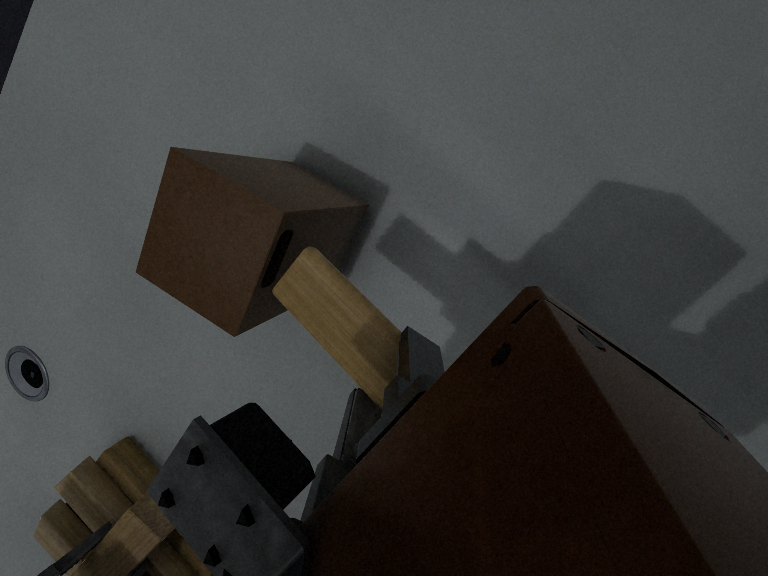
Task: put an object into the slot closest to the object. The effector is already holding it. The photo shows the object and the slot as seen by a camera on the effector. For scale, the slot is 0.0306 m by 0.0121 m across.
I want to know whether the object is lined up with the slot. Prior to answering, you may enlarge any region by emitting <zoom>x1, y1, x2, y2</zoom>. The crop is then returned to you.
<zoom>220, 170, 490, 440</zoom>
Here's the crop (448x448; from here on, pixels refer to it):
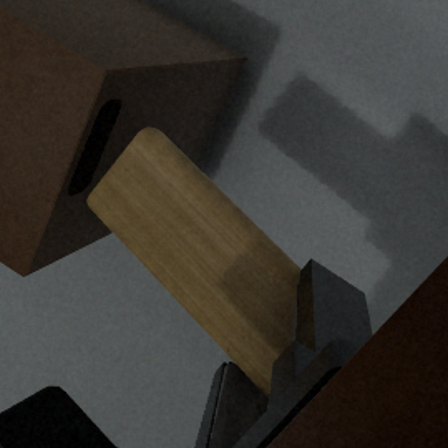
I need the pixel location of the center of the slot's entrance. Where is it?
(94, 147)
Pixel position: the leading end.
(120, 164)
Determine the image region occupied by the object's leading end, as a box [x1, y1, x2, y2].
[84, 124, 155, 203]
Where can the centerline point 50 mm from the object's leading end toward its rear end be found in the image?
(246, 294)
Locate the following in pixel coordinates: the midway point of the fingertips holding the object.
(286, 336)
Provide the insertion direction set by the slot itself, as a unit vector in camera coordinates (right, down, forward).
[-0.85, -0.50, 0.17]
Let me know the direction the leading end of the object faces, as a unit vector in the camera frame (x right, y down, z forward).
[-0.70, -0.67, 0.26]
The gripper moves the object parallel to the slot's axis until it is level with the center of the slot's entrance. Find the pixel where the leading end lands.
(90, 146)
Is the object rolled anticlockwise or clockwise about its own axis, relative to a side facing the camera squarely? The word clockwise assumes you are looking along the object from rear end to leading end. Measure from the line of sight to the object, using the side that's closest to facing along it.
Anticlockwise
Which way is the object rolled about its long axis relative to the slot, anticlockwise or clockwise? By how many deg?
Clockwise, 10°
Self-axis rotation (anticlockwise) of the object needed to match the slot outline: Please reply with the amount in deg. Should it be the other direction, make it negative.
10
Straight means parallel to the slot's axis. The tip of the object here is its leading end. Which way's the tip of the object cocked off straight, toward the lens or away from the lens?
Away
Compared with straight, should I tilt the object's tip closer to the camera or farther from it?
Closer to the camera.
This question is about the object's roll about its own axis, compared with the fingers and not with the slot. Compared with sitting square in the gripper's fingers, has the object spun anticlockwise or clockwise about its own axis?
Clockwise
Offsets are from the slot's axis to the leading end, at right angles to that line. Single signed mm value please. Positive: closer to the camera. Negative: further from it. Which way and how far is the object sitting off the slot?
3
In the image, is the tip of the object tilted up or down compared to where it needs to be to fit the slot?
up
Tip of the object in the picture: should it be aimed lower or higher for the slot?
lower
